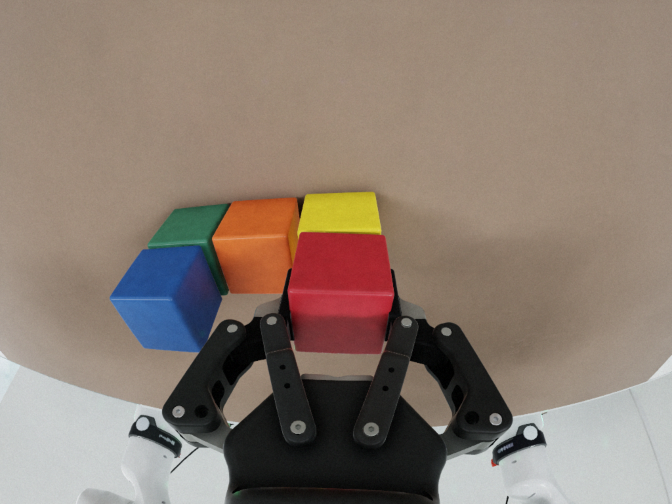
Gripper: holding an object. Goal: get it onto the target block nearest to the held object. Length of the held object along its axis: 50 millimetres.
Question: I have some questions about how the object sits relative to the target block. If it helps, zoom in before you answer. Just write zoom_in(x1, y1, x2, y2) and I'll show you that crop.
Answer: zoom_in(270, 190, 440, 360)
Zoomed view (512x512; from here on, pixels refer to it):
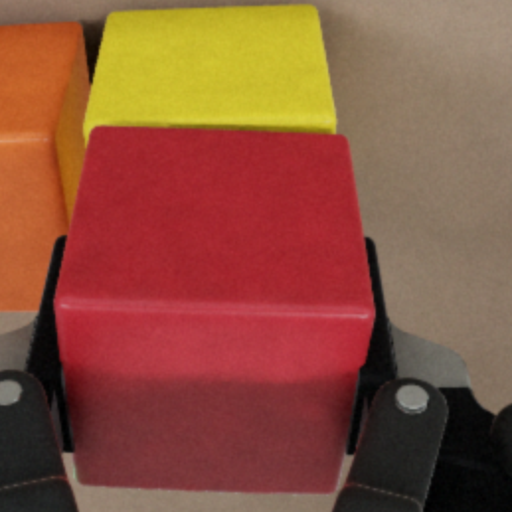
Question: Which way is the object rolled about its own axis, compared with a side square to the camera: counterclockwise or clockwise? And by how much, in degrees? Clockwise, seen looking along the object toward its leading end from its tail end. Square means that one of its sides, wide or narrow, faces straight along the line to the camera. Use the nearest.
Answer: Clockwise, 1°
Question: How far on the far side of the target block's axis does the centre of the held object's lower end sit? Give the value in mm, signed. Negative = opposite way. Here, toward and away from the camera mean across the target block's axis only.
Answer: 0
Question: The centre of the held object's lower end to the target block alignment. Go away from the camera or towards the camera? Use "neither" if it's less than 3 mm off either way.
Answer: neither
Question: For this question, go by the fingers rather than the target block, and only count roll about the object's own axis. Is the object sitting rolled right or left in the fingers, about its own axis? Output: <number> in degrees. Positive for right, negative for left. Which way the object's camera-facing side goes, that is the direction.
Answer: 2
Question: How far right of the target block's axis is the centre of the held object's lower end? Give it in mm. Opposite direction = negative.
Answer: 0
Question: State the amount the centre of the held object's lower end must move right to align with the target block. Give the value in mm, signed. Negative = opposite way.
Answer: 0
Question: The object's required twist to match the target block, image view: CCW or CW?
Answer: CCW
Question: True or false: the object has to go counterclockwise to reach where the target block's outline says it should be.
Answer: True.
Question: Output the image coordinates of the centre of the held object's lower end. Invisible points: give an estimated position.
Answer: (215, 225)
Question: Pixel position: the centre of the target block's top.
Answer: (214, 220)
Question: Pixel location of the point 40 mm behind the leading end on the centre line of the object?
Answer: (211, 370)
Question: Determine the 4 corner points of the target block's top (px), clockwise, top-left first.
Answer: (81, 125), (337, 117), (329, 303), (109, 308)
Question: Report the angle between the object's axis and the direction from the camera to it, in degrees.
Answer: 40°
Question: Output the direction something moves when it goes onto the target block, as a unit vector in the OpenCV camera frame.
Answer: [0.02, -0.61, 0.80]
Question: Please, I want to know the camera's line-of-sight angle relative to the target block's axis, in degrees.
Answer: 39°
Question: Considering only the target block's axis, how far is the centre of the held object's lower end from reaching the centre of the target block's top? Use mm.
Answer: 2 mm
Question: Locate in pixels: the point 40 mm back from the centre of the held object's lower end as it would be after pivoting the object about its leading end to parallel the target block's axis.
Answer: (213, 370)
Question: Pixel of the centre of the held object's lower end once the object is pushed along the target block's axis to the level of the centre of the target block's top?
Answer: (215, 219)
